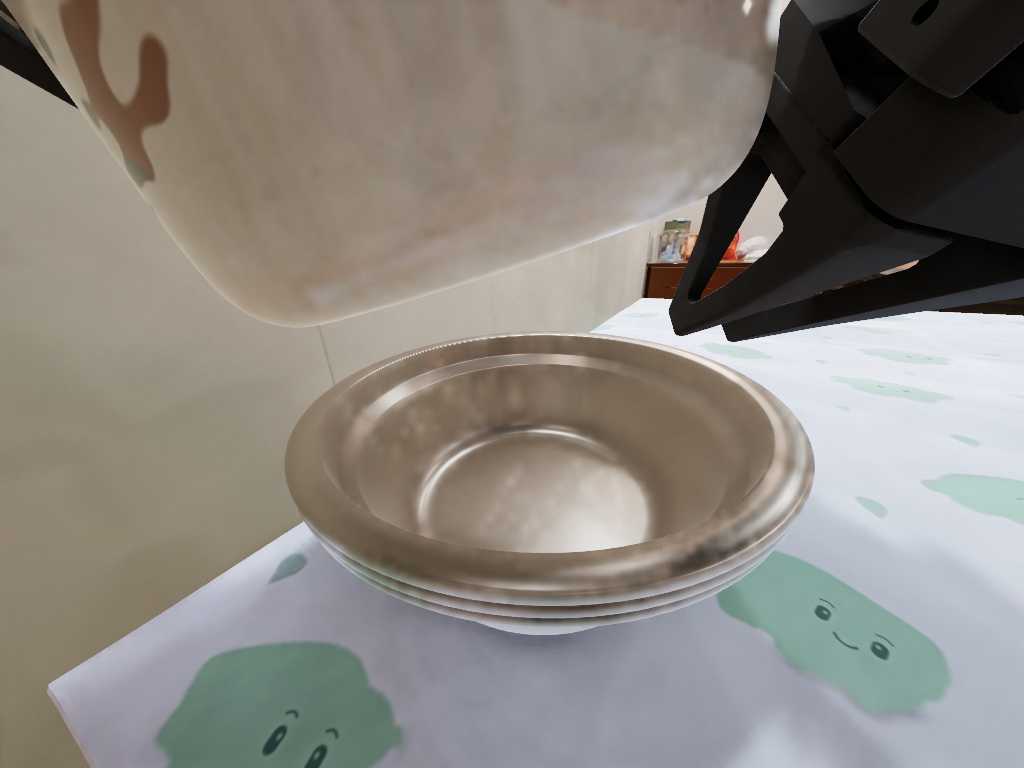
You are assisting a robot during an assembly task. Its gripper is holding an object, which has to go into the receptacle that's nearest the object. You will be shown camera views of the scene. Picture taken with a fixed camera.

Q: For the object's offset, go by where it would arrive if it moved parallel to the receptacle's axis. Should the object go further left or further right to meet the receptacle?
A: right
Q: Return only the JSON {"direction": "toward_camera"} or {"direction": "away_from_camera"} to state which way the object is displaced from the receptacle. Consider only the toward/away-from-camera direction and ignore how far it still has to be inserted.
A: {"direction": "toward_camera"}
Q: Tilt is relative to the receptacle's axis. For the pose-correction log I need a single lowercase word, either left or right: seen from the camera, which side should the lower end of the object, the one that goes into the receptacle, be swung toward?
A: left
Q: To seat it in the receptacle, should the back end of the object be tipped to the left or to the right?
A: right
